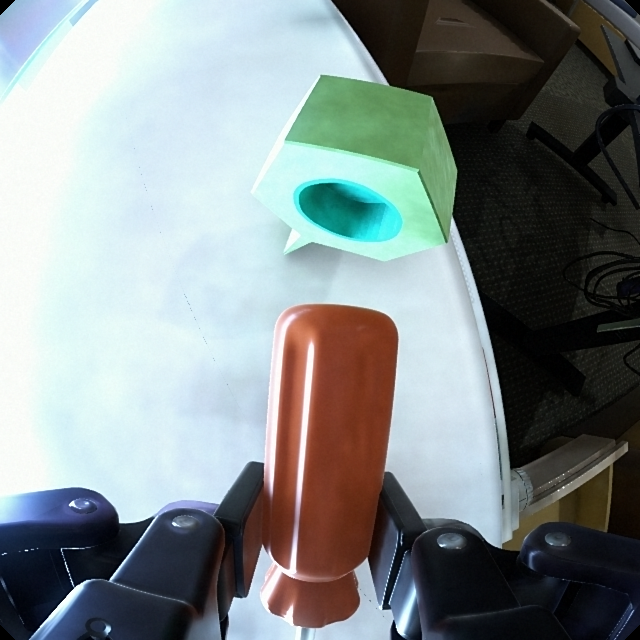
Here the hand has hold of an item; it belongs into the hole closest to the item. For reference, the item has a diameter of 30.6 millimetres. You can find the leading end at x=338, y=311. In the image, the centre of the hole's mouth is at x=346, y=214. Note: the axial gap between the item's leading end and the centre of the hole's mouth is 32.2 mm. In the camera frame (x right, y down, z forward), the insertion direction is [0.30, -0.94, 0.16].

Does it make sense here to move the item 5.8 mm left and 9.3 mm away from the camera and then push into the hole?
No. Tilt the item's rear end 12 deg left and 3 deg towards the camera, pivoting on its leading end. Then make that move, and slide it straight in.
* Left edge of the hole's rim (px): x=297, y=200
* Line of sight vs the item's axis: 81 deg
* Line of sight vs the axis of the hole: 60 deg
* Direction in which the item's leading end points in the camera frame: [0.09, -0.99, 0.12]
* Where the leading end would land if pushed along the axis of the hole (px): x=370, y=204
